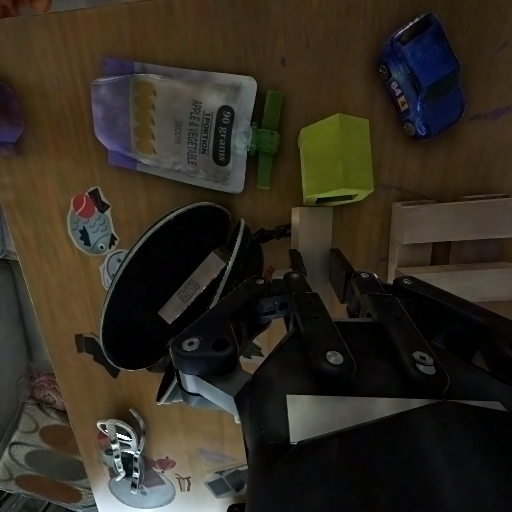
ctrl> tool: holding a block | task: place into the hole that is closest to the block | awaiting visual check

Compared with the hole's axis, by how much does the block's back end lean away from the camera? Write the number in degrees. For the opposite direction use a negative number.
9

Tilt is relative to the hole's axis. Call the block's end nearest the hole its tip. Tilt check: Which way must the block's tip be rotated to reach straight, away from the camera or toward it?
The tip must be rotated 9° away from the camera.

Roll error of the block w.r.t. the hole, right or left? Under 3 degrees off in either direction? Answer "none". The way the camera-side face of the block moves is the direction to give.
Right

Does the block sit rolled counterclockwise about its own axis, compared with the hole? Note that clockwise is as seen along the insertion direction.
No

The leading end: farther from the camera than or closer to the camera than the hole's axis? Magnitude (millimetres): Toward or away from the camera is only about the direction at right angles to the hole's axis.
Can't tell exactly from this view: somewhere between 0 mm and 12 mm farther. I'd look again from closer, or from another side.

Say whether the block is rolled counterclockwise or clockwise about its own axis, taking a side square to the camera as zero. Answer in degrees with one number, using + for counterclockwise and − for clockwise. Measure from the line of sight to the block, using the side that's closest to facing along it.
-26

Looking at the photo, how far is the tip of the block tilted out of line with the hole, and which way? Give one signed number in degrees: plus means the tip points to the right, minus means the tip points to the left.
6°

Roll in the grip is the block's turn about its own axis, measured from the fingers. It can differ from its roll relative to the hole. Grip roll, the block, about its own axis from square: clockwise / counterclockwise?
Clockwise
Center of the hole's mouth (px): (335, 199)
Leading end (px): (311, 207)
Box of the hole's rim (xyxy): [314, 193, 359, 203]
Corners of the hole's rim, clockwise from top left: (317, 198), (359, 193), (352, 199), (314, 203)
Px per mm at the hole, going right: 1.6
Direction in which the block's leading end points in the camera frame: [0.00, -0.99, -0.16]
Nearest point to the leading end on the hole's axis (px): (335, 203)
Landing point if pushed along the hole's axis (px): (311, 203)
